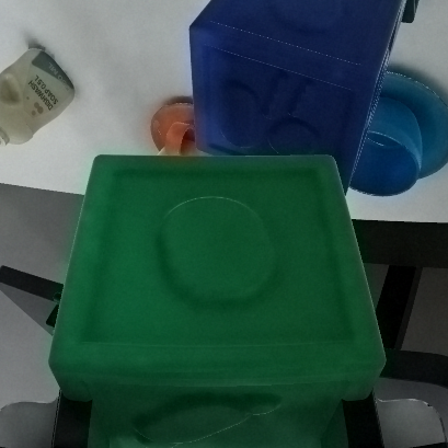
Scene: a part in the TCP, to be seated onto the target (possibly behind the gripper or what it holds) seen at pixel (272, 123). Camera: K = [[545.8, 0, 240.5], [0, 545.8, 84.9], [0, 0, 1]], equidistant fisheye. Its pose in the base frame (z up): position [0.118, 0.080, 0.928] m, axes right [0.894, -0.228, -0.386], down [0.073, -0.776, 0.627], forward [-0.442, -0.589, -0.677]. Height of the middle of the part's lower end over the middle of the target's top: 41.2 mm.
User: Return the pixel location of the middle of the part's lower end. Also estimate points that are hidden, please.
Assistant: [213, 233]
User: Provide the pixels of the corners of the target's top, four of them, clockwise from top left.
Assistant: [187, 29], [376, 84], [343, 202], [193, 151]
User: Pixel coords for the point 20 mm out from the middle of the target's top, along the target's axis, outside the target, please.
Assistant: [246, 172]
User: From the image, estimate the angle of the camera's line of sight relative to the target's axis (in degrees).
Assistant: 49
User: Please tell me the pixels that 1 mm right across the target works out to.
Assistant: 3.4
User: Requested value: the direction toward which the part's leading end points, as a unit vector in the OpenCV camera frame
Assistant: [-0.04, -0.54, 0.84]
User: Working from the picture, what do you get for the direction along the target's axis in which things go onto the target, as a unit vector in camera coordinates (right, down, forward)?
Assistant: [0.39, -0.63, 0.68]
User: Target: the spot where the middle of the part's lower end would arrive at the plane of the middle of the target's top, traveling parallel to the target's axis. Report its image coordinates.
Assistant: [271, 123]
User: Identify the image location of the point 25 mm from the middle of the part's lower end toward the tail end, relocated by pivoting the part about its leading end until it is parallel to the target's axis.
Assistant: [169, 315]
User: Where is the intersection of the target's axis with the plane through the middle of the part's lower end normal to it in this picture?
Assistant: [214, 233]
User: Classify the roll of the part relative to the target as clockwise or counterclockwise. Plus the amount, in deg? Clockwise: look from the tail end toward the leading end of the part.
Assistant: 1° counterclockwise
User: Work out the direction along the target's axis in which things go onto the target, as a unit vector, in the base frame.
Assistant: [0.00, 0.00, -1.00]
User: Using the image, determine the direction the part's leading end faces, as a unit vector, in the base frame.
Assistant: [-0.45, -0.06, -0.89]
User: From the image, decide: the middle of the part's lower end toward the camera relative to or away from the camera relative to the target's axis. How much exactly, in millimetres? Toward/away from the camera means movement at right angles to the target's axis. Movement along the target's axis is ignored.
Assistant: 0.1 mm away
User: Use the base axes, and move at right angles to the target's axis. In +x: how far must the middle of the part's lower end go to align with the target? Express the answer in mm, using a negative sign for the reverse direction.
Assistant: 0.2
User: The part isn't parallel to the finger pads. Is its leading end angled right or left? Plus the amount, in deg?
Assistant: 0°
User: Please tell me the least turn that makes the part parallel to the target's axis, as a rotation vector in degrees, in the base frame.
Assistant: [4, -27, 0]
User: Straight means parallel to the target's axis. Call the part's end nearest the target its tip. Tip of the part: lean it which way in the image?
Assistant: Right
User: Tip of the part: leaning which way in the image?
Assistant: Left
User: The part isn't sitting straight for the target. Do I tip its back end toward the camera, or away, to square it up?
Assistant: Away
